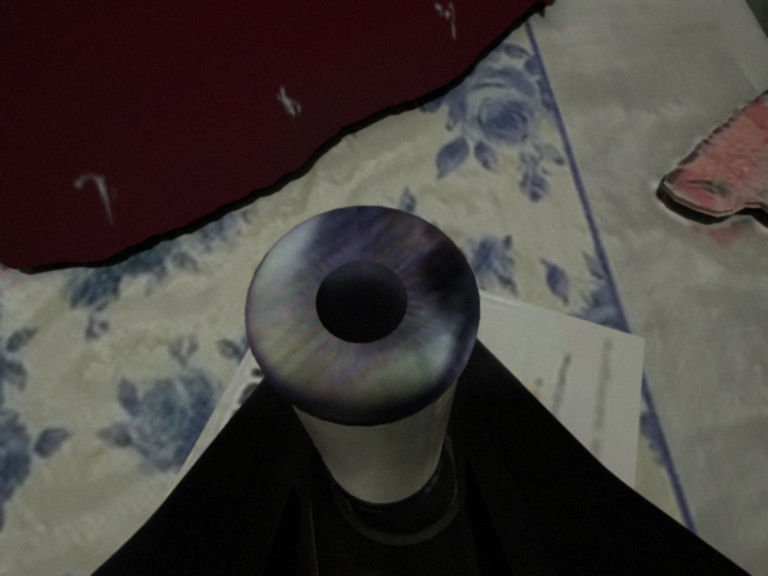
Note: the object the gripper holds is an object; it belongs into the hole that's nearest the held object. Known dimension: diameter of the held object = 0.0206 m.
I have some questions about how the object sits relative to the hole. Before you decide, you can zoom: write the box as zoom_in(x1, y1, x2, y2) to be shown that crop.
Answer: zoom_in(170, 166, 580, 576)
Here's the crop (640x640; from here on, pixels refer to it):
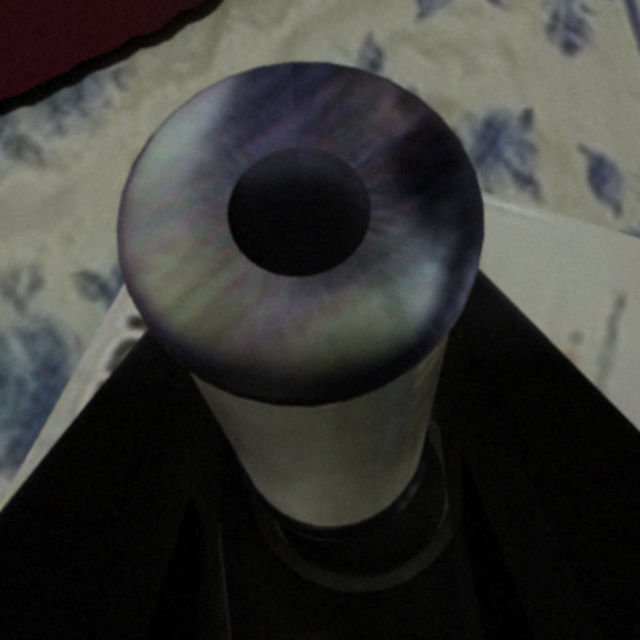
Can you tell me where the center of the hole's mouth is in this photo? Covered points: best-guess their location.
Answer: (357, 473)
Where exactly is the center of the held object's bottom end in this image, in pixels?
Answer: (333, 442)
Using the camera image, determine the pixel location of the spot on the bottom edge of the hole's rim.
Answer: (358, 576)
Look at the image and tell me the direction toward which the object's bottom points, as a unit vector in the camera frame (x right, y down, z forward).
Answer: [0.03, 0.45, 0.89]
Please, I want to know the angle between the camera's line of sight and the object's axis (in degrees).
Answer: 12°
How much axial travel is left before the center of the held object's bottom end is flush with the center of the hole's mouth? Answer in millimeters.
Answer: Unclear when looking along the axis: roughly 6 to 19 mm. A look from the side would settle it.
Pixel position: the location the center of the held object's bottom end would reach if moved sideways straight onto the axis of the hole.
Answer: (356, 463)
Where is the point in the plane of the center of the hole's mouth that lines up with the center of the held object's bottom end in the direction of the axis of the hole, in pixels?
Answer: (335, 454)
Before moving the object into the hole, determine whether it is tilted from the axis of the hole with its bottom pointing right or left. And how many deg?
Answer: 0°
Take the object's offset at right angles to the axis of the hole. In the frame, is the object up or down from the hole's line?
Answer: It's up from the line in the frame.
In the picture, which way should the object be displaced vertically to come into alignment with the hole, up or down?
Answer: Down
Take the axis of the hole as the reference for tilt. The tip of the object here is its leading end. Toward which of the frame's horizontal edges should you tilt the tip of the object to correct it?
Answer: Toward the top edge
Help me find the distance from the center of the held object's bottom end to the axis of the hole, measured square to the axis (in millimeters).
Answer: 3 mm
